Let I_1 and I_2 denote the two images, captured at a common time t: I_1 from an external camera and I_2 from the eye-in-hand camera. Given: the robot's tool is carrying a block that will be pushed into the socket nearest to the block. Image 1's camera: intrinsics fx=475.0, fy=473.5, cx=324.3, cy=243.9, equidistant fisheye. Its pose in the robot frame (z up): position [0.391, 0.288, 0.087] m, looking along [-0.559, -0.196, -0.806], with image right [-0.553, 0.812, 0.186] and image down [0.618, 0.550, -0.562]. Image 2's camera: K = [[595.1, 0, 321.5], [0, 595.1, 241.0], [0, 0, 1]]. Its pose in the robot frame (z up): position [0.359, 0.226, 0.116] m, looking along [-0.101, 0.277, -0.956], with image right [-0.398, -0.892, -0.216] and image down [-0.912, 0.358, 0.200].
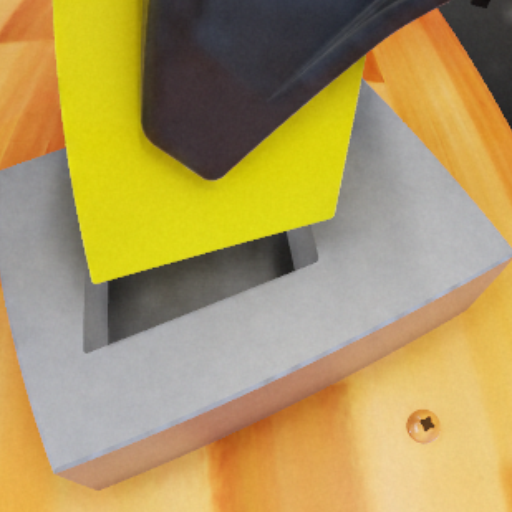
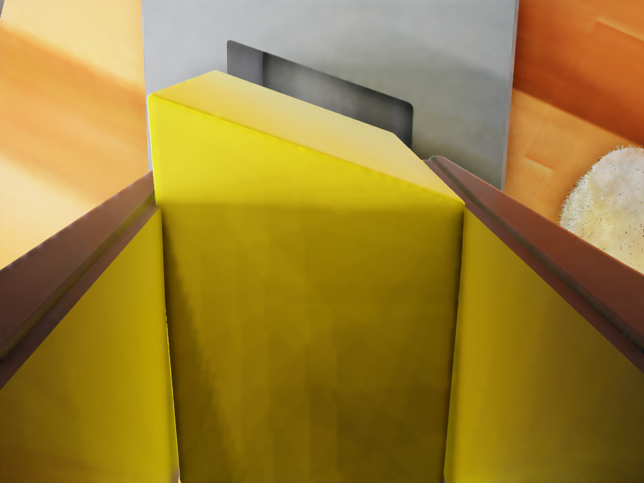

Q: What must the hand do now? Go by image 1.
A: Swing the block's back end 16° to the near side, pivoting on its leading end. Move the block 3 mm left and 1 mm to the near side. Then slide it straight in.
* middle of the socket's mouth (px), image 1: (198, 224)
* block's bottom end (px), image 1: (217, 194)
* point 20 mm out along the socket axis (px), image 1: (196, 140)
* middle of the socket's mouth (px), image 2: (316, 200)
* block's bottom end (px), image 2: (306, 228)
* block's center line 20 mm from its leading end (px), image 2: (309, 275)
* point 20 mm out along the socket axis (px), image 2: (282, 220)
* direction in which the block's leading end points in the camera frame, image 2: [-0.04, -0.32, 0.95]
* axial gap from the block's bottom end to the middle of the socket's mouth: 6 mm
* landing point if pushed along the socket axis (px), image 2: (315, 221)
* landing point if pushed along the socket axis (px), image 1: (216, 218)
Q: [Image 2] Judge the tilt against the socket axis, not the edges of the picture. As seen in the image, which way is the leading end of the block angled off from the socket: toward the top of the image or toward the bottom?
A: top
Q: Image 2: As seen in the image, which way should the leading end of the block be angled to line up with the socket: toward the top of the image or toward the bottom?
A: bottom
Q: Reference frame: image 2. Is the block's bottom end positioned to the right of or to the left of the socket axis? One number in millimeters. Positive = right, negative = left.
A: 0
